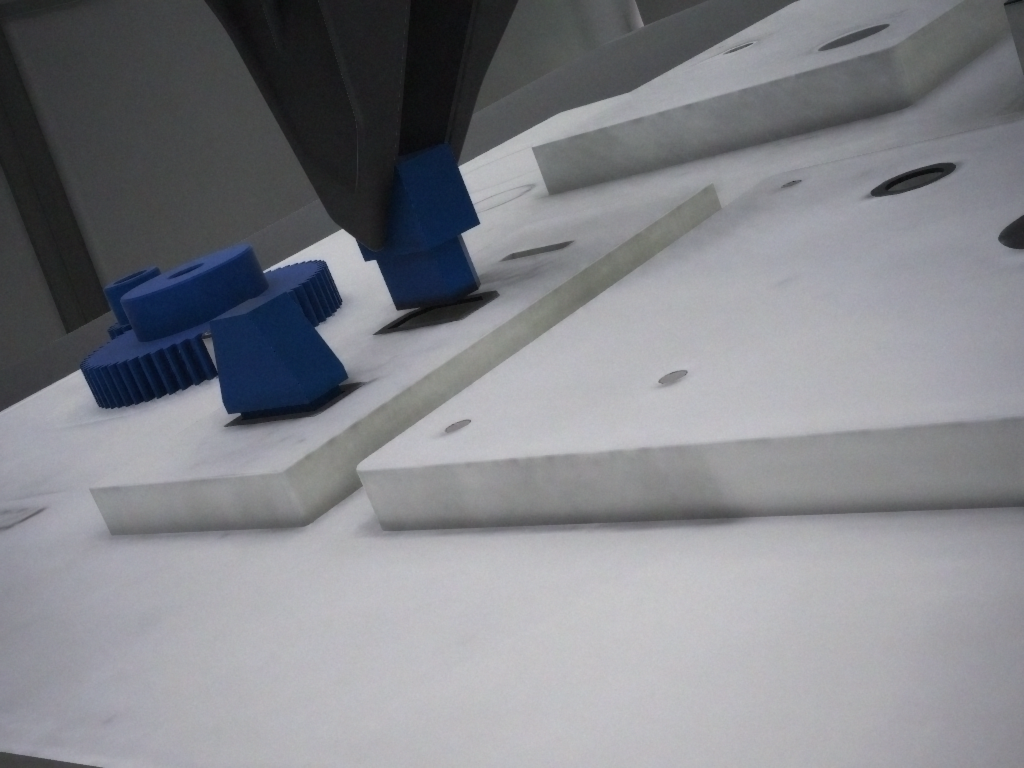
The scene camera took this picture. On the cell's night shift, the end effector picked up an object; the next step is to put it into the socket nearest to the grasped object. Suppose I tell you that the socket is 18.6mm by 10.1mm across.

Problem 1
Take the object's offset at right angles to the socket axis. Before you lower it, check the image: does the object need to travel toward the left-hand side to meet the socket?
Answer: Yes

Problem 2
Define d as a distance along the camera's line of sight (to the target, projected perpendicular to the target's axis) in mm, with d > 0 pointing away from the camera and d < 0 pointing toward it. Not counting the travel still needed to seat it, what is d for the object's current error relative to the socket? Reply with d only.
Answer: 2.1

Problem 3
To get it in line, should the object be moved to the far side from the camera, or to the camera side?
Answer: To the camera side, 2.1 mm.

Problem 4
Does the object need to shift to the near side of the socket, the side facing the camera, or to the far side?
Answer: near
